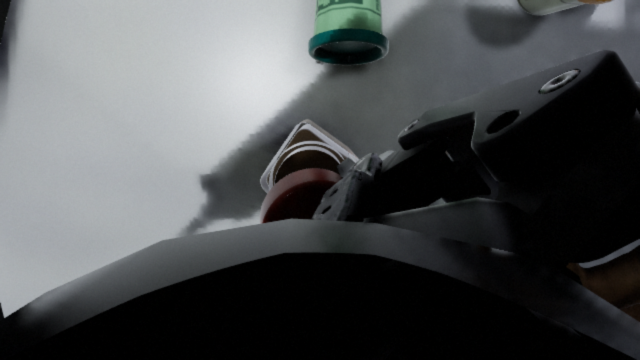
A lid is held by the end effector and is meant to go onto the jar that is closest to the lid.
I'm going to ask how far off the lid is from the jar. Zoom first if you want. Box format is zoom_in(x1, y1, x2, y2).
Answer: zoom_in(250, 120, 460, 330)
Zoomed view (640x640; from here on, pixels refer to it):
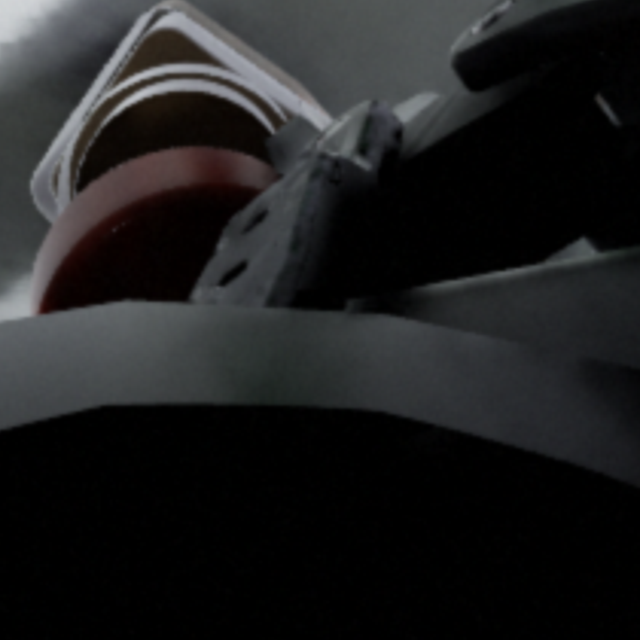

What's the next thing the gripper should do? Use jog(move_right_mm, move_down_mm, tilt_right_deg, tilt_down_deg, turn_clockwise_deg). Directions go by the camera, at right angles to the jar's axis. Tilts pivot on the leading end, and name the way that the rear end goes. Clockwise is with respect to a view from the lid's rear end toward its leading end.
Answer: jog(-0.3, -11.7, -10, -10, 0)
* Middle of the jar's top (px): (184, 200)
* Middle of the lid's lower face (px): (185, 292)
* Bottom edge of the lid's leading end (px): (182, 424)
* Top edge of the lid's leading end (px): (189, 145)
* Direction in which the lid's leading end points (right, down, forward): [-0.18, -0.36, 0.92]

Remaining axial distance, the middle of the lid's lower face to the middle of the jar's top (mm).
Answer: Unclear when looking along the axis: about 0 to 16 mm. A look from the side would settle it.
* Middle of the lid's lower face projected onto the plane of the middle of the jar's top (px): (186, 276)
